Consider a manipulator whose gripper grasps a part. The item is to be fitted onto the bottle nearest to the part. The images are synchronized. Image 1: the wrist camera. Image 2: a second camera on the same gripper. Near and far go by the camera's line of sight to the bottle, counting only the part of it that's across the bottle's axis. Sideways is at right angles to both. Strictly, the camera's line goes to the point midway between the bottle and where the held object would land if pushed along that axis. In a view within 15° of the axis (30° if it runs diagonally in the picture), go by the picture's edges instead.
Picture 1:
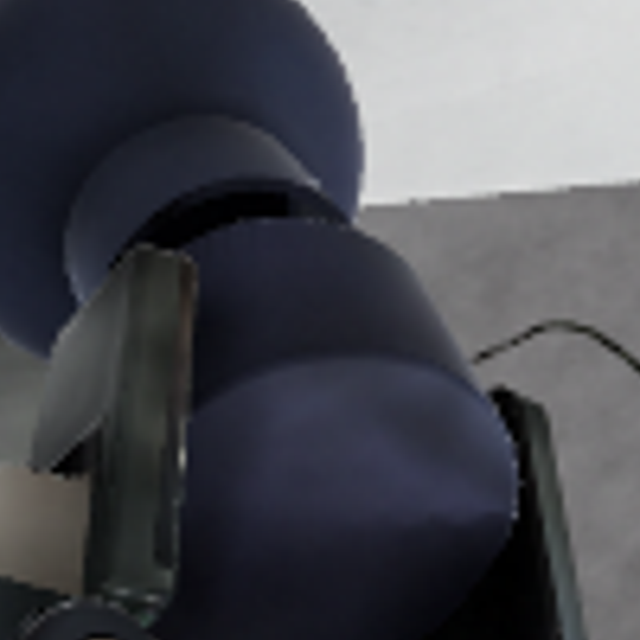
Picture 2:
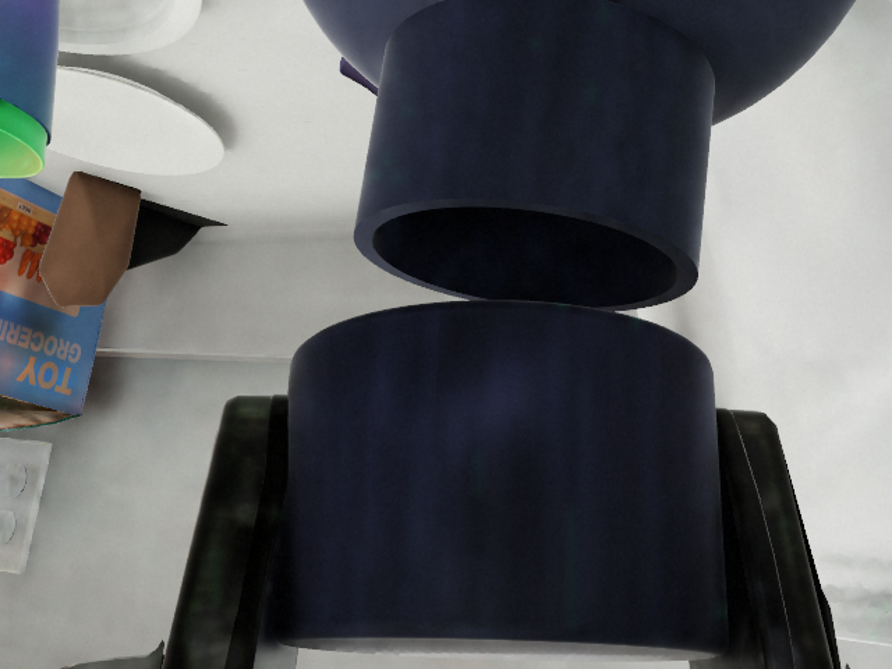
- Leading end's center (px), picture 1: (269, 369)
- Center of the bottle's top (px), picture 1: (236, 306)
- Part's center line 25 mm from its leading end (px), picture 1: (315, 513)
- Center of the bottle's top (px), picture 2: (522, 263)
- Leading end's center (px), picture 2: (499, 371)
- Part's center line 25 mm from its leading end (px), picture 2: (495, 624)
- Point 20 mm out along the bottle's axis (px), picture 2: (498, 449)
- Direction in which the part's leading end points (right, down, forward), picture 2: [0.03, -0.94, 0.33]
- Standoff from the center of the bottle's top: 12.3 mm
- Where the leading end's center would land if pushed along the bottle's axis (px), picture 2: (514, 258)
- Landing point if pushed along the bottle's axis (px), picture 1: (237, 318)
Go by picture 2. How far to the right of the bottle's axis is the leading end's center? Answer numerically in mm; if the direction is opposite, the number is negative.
-0.9
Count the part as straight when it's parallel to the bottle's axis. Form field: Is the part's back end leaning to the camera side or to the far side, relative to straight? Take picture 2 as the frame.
The back end leans 6° to the camera side.
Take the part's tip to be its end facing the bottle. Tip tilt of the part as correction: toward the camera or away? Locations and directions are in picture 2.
As correction, the tip should be tilted 6° toward the camera.
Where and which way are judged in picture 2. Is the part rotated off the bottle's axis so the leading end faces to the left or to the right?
Left
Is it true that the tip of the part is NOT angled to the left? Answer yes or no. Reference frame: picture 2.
no
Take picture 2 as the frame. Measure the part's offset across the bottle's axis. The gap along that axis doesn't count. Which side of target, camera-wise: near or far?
Near.
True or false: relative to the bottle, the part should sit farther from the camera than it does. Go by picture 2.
True
